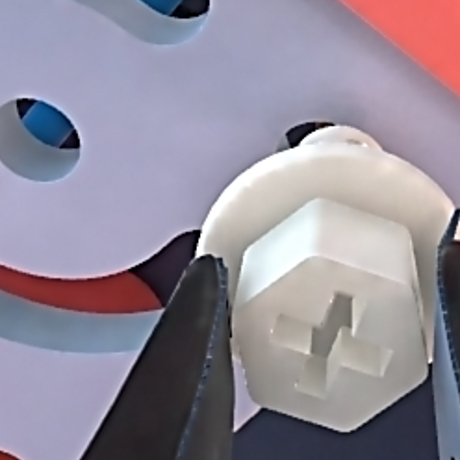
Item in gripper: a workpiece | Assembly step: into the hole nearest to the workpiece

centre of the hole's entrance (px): [322, 165]
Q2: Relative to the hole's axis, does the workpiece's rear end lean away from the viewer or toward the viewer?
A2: toward
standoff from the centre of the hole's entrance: 4.4 mm
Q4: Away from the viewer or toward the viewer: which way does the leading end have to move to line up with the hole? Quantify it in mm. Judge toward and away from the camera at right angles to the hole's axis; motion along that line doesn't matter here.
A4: away, 4.6 mm
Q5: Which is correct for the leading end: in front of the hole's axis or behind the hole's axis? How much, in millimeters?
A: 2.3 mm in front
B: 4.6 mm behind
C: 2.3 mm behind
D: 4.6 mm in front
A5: D
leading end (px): [336, 161]
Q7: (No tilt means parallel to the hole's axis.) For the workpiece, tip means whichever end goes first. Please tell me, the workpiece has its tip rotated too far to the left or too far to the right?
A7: Too far to the left.
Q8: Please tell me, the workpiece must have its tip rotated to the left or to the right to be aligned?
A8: To the right.
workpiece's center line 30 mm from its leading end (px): [329, 296]
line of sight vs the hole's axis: 36 degrees
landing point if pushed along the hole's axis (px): [341, 144]
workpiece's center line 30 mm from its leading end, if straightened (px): [296, 315]
